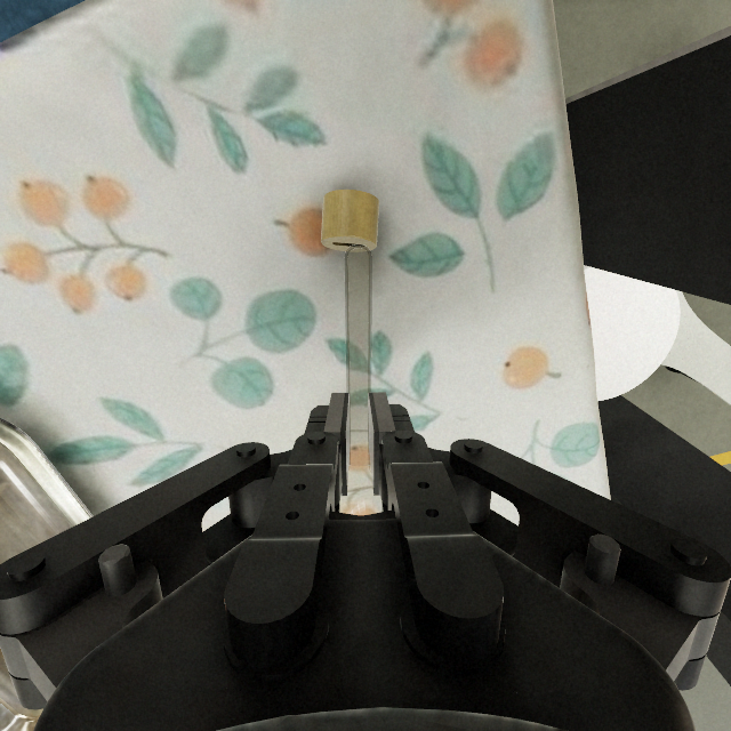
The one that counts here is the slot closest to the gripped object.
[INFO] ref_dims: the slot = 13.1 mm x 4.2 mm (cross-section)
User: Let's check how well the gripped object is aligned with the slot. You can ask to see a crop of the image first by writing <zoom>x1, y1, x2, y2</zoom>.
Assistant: <zoom>280, 230, 410, 360</zoom>
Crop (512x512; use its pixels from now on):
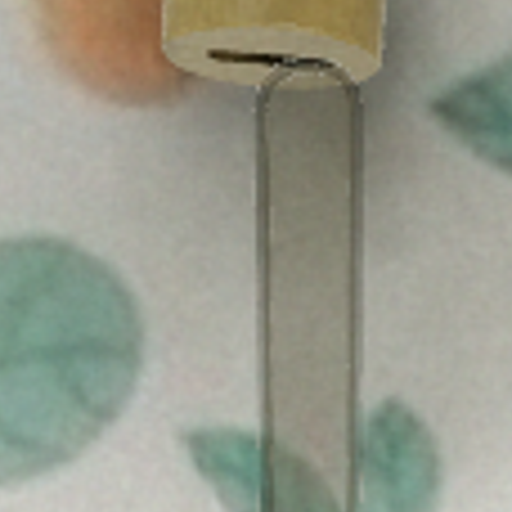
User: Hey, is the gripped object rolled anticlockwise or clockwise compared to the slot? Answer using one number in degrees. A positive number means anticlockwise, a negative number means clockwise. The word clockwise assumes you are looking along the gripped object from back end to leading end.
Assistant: +7.3
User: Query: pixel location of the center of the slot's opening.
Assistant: (271, 60)
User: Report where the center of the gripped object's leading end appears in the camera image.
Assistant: (308, 57)
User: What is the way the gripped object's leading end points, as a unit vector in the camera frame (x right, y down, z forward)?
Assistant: [-0.01, -1.00, 0.00]
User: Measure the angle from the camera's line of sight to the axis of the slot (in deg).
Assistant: 75.0
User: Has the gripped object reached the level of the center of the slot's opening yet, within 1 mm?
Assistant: yes
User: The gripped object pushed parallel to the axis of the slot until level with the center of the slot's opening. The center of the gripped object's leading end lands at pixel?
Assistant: (308, 51)
